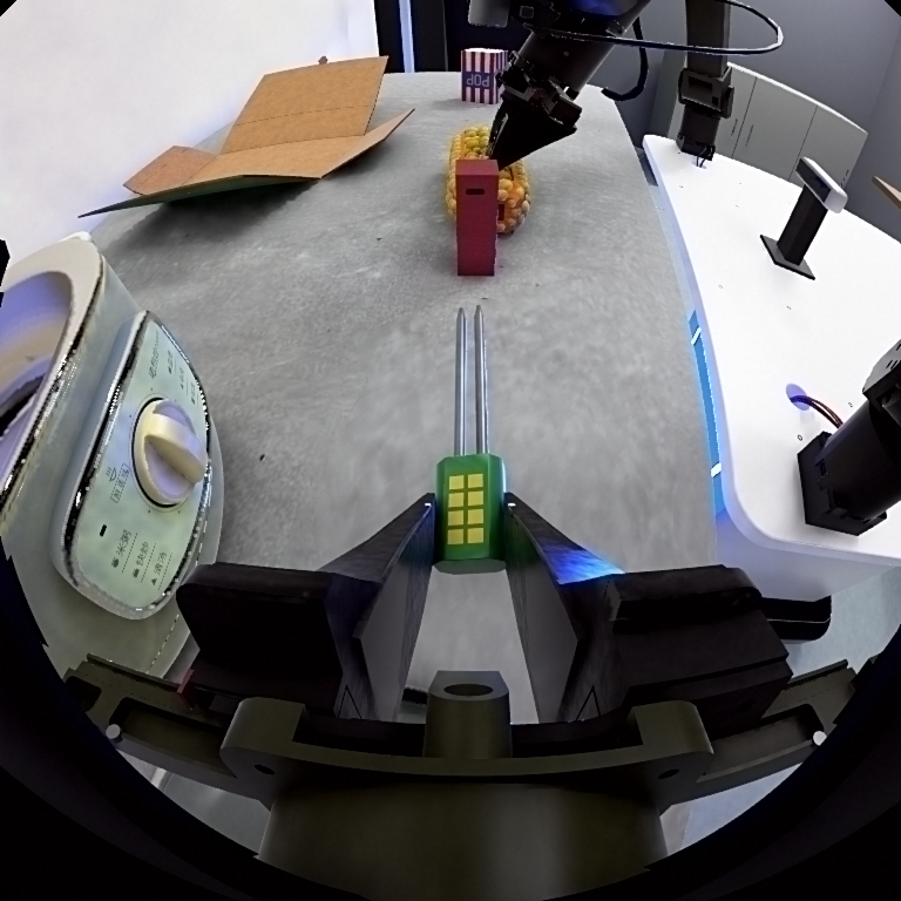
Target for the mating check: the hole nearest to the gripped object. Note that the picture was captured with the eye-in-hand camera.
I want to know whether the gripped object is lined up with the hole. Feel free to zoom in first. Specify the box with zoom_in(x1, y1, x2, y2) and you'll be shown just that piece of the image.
zoom_in(360, 160, 600, 400)
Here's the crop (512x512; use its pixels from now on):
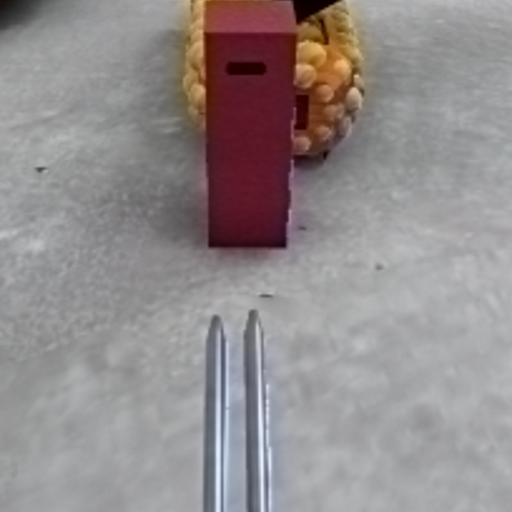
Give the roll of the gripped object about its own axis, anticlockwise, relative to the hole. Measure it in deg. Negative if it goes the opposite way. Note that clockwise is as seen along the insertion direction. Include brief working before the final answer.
Across its leading end, its midline runs from [211, 318] to [258, 311]
Matched to the hole, that would run from [210, 314] to [258, 314]
So it's rolled about 12° anticlockwise
Answer: +12
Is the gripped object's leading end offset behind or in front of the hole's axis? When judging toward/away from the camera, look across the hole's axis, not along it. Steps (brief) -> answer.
Leading end at [234, 314], hole at [245, 68]
Gap along the axis ≈ 118.0 mm
Pushed straight in, it lands at [228, 73]
Its miss has a component of 4.8 px away from the viewer
Scale that way ≈ 2.77 px/mm
Offset = 4.8 / 2.77 = 1.7 mm
Answer: behind
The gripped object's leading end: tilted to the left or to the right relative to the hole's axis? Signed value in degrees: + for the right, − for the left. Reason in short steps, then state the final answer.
Leading end at [234, 314]
50 mm back along its center line: [236, 494]
If it were straight, that would be at [237, 498]
The difference has a component of 0.8 px to the left
At about 5.63 px/mm, that's 0.8 / 5.63 = 0.1 mm
Its tail end leans asin(0.1 / 50) = 0° that way
Answer: 0
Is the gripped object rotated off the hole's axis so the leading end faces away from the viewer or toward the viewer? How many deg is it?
away, 1°
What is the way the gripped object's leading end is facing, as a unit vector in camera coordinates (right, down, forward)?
[0.02, -0.85, 0.52]
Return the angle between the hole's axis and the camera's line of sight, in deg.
26°
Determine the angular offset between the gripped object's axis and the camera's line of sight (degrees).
40°
